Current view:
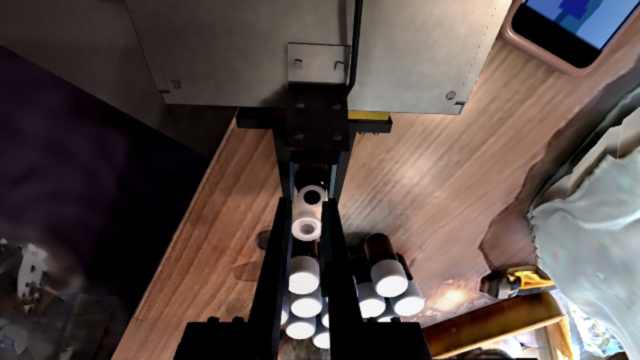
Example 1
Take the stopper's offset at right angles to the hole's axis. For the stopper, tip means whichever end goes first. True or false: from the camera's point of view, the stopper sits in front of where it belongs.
True

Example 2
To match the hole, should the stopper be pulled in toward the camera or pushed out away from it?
Pushed out

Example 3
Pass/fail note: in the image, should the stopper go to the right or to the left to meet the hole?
To the right

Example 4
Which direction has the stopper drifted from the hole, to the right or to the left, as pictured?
It has drifted to the left.

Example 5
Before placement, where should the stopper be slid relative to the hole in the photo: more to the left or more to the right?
It should be slid more to the right.
